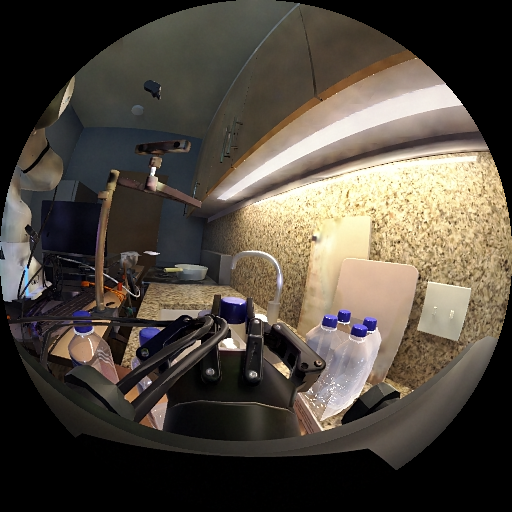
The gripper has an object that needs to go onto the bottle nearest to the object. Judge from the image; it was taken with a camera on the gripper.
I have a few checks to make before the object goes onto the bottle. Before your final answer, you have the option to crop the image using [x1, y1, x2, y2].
[200, 270, 300, 370]
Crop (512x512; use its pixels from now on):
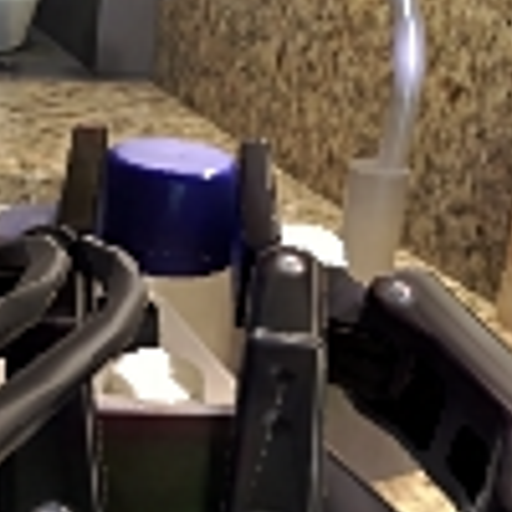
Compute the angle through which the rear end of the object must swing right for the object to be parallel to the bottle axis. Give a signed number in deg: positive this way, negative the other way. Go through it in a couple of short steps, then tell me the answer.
Bottom at x=164, y=252
20 mm back along its center line: x=172, y=162
If it were straight, that would be at x=172, y=163
The difference has a component of 0.1 px right
At about 4.91 px/mm, that's 0.1 / 4.91 = 0.0 mm
Its rear end leans asin(0.0 / 20) = 0° that way
=> 0
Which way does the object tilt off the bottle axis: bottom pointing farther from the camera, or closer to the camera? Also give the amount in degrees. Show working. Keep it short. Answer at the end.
If it were straight, the object would be seen about 67° from end-on
It's seen about 69° from end-on
Its rear end leans 69 - 67 = 2° farther from the camera, so its bottom points closer to the camera
=> Closer, 2°
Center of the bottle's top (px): x=155, y=374
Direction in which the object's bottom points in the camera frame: [-0.11, 0.99, -0.01]
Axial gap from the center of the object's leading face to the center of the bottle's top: 37.1 mm
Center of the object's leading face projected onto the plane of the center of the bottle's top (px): x=152, y=399
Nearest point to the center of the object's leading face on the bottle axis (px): x=166, y=233
